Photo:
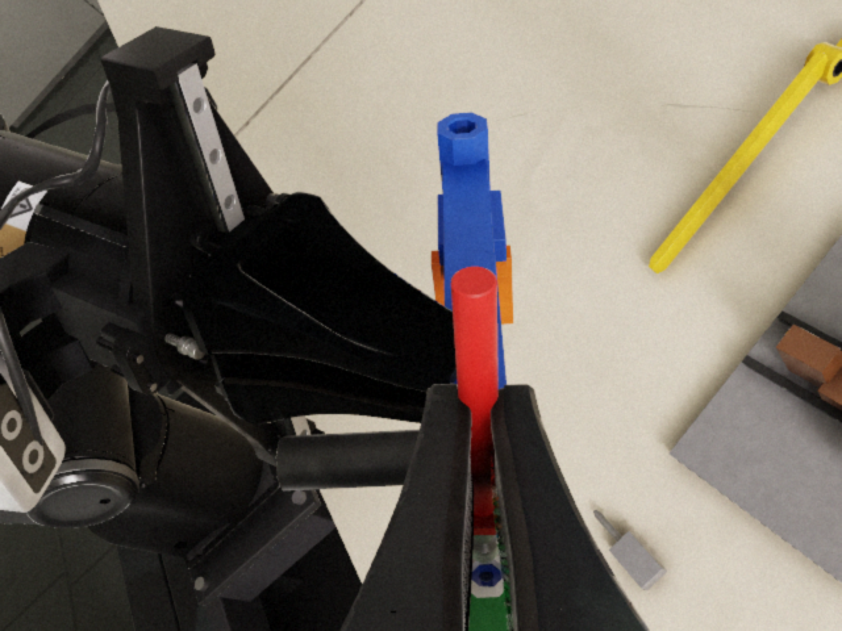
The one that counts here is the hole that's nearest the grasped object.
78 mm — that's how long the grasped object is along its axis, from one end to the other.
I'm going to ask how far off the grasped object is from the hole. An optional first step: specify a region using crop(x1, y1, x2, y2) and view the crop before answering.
crop(410, 450, 550, 590)
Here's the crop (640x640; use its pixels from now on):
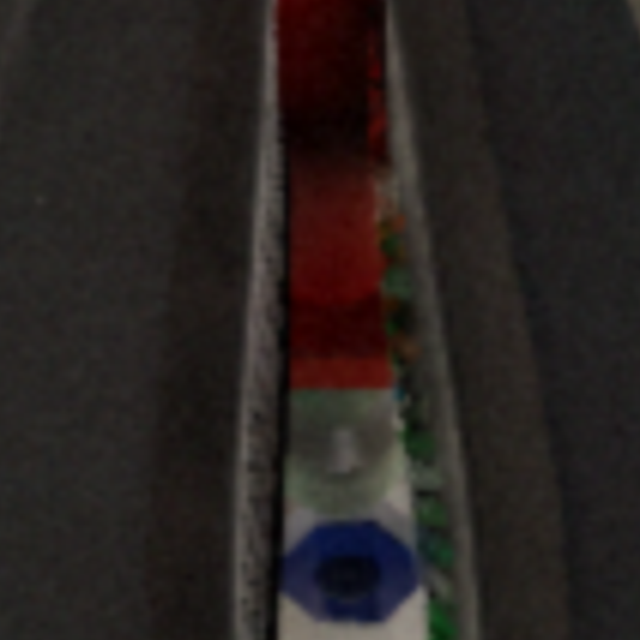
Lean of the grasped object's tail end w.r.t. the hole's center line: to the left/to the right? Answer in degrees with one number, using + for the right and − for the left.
1
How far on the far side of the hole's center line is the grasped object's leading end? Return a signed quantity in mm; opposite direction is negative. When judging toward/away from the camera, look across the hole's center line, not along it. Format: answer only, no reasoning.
2
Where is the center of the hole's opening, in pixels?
(348, 558)
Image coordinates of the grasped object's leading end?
(338, 490)
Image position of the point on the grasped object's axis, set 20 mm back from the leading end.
(329, 255)
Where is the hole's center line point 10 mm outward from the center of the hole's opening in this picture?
(342, 451)
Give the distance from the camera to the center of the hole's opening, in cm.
17.3 cm
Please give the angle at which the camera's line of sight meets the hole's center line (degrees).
26
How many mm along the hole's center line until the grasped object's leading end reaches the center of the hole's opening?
3 mm
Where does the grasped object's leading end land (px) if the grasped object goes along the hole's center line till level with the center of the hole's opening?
(340, 521)
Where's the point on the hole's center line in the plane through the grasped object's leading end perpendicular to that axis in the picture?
(346, 527)
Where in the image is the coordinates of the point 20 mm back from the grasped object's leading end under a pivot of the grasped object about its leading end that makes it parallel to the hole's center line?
(323, 259)
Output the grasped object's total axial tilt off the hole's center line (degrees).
1
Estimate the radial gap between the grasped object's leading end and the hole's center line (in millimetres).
2
